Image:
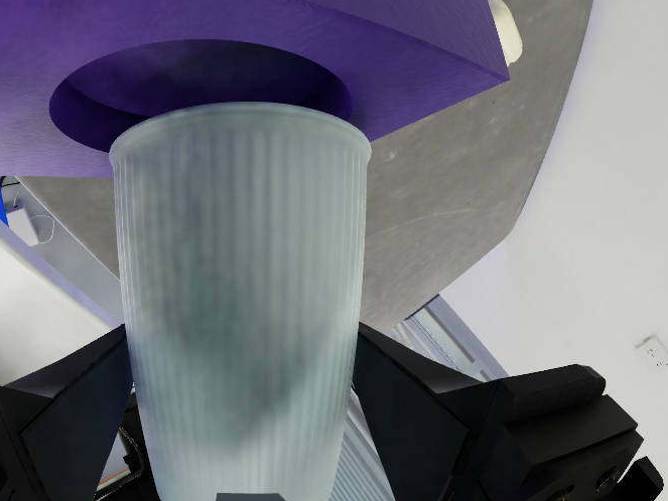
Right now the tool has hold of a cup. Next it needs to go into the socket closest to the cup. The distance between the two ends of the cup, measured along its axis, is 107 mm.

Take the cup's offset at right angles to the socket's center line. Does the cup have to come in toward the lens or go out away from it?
in
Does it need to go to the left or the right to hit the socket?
left
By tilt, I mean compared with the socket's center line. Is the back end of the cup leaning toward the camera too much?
Yes
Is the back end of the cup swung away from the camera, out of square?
No
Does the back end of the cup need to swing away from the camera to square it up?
Yes
